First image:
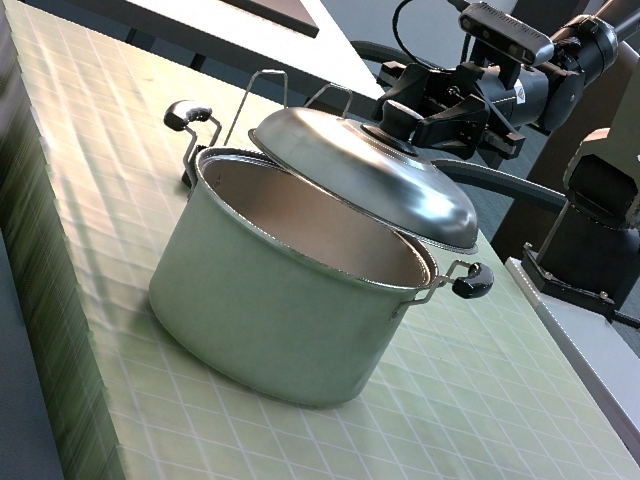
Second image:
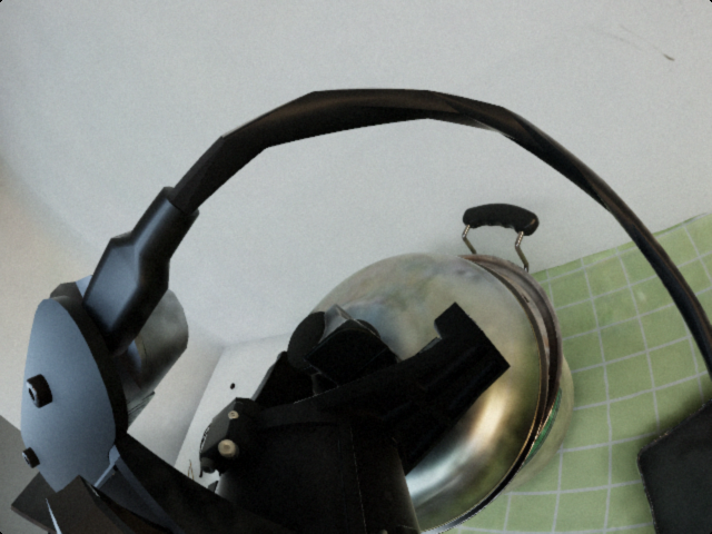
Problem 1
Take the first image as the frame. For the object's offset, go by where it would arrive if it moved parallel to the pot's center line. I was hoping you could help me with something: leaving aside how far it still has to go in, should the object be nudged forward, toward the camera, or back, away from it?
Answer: forward
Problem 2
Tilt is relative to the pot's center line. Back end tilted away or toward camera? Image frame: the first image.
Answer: away
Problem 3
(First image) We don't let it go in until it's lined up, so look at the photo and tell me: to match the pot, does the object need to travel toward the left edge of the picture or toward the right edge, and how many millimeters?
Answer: Toward the left edge, 23.8 mm
